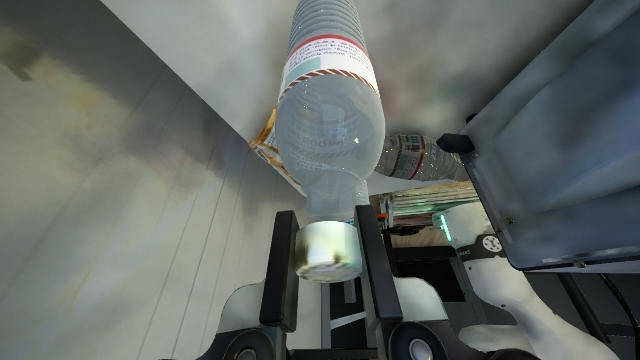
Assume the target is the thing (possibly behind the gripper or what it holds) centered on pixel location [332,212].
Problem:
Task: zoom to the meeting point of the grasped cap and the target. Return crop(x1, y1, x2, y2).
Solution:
crop(260, 170, 390, 300)
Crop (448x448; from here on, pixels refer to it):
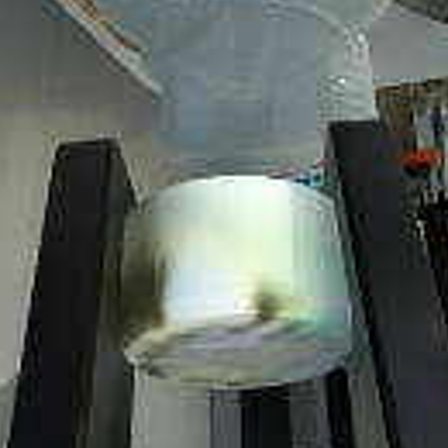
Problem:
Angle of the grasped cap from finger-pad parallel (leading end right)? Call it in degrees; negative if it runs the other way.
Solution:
0
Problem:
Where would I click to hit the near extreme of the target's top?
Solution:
(248, 109)
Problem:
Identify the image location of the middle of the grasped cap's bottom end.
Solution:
(233, 233)
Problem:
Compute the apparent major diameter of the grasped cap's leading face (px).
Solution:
223 px
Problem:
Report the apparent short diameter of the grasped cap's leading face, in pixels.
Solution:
103 px
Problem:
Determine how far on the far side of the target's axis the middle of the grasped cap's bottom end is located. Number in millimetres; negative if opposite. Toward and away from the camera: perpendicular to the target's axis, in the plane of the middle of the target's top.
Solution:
-2
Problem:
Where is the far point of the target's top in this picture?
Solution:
(248, 177)
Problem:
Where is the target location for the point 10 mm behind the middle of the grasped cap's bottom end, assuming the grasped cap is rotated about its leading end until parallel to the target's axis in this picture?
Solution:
(235, 322)
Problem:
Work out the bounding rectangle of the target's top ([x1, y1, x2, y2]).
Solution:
[158, 110, 340, 177]
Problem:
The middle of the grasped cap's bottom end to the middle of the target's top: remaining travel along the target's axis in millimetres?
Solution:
12 mm
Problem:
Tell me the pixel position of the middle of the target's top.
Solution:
(248, 147)
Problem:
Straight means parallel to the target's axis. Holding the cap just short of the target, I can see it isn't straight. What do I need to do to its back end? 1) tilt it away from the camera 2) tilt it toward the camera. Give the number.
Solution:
1
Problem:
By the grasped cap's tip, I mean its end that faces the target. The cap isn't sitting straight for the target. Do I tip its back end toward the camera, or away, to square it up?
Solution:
Away
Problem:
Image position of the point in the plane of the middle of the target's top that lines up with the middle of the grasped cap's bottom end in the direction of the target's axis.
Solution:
(231, 143)
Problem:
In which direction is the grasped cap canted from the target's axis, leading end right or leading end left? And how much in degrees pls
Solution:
left, 1°
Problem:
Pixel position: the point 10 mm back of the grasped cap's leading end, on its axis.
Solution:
(237, 317)
